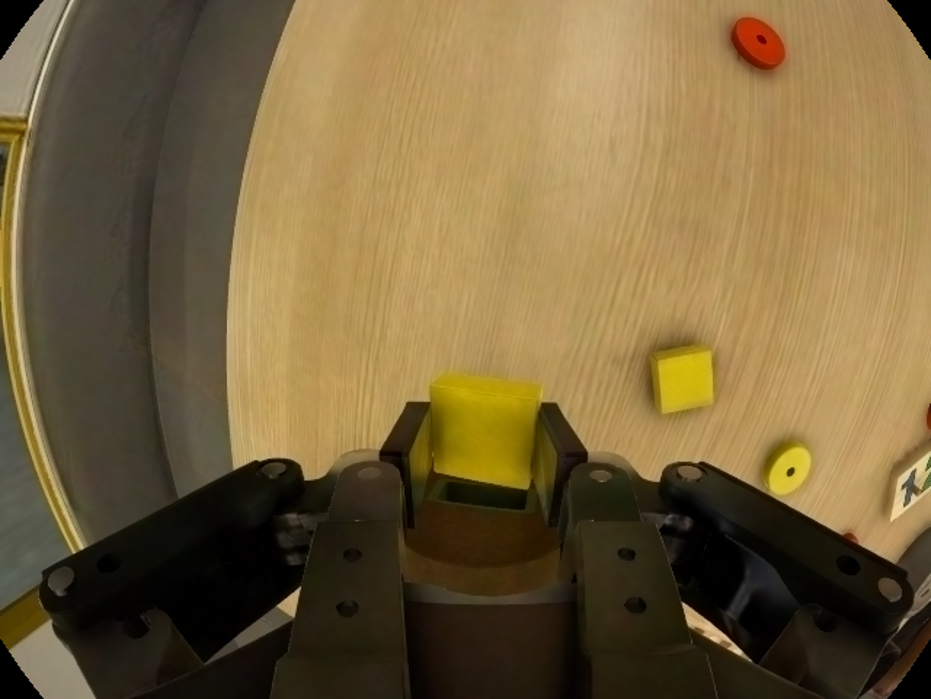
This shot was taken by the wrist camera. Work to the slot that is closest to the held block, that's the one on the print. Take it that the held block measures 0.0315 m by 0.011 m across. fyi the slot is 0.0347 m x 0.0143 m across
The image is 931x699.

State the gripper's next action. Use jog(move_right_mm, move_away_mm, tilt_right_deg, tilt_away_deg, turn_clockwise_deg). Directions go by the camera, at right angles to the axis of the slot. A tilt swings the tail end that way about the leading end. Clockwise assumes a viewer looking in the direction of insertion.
jog(-0.1, 19.9, -1, 7, -4)

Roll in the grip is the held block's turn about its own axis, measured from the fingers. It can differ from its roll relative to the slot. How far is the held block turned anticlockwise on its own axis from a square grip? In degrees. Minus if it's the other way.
-16

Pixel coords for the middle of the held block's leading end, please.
(483, 472)

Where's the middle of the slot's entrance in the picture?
(483, 495)

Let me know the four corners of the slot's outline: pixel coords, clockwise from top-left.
(446, 481), (528, 490), (524, 510), (436, 499)

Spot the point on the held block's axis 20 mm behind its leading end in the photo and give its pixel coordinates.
(485, 420)

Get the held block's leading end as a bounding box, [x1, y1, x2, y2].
[432, 454, 534, 491]

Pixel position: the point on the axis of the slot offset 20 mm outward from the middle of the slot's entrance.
(483, 452)

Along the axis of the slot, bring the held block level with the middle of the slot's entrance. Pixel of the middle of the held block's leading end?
(483, 526)

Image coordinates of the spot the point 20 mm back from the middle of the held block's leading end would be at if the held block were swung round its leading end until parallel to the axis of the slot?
(484, 416)
